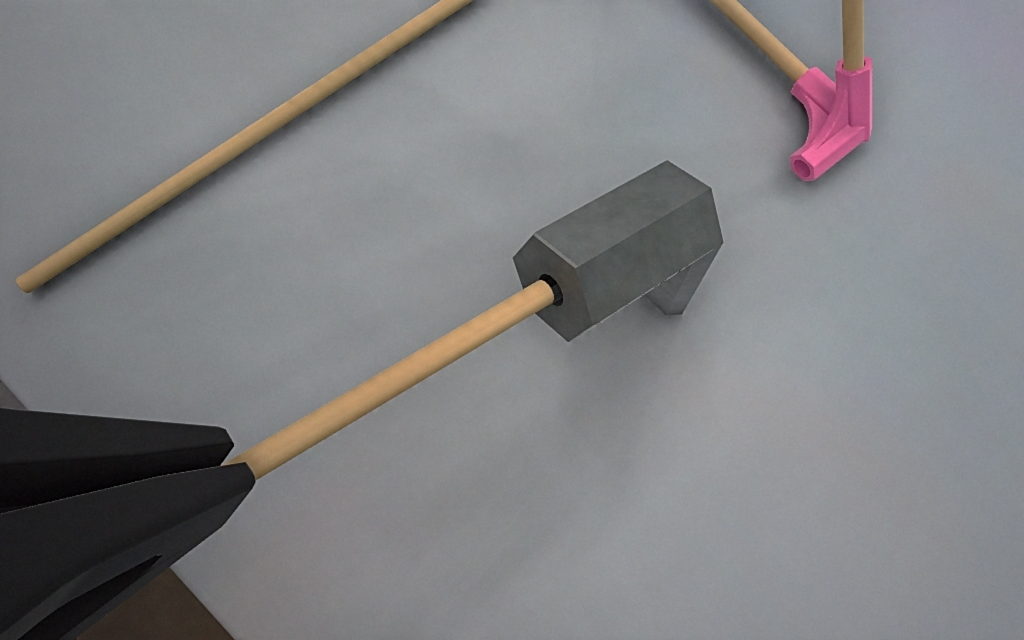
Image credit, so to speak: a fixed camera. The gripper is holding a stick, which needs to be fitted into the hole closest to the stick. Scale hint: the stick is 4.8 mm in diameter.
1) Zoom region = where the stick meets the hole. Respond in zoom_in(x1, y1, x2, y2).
zoom_in(400, 150, 630, 380)
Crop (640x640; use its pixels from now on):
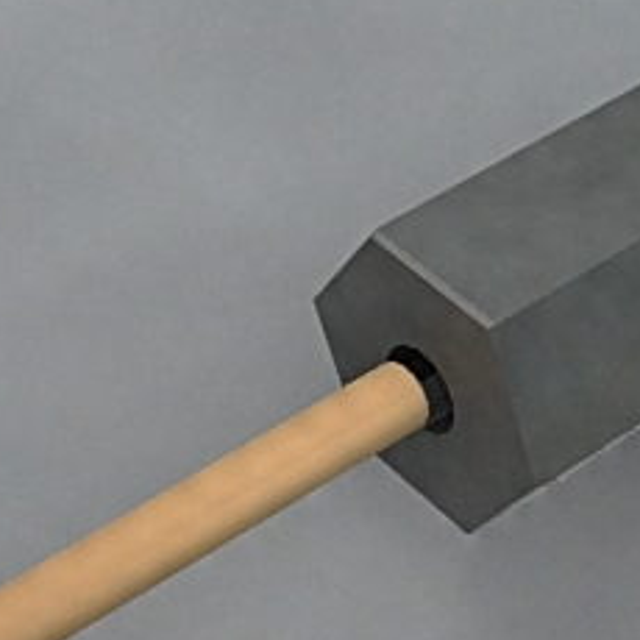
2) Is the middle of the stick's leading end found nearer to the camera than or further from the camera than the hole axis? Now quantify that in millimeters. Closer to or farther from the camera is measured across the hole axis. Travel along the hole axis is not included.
nearer, 2.9 mm
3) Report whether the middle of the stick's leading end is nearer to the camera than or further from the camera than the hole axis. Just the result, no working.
nearer
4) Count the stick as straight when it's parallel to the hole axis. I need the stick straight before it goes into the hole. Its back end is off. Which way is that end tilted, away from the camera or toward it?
Away from the camera.
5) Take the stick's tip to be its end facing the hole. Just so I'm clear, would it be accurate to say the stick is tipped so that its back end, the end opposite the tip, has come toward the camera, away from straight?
No
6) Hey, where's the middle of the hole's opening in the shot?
[420, 389]
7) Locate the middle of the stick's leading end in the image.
[408, 391]
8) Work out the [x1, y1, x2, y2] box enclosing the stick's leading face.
[385, 360, 431, 423]
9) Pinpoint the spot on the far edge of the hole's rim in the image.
[399, 402]
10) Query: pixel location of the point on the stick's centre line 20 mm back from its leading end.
[159, 539]
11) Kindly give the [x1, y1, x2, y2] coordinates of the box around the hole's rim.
[387, 344, 454, 434]
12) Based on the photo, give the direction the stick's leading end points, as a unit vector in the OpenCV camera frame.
[0.80, -0.47, 0.38]
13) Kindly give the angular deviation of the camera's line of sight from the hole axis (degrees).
60 degrees
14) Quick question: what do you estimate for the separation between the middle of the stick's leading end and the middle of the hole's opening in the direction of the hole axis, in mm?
2.5 mm
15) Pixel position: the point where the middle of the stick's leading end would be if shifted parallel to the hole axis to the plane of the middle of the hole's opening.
[436, 375]
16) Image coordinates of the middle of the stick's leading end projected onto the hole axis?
[392, 406]
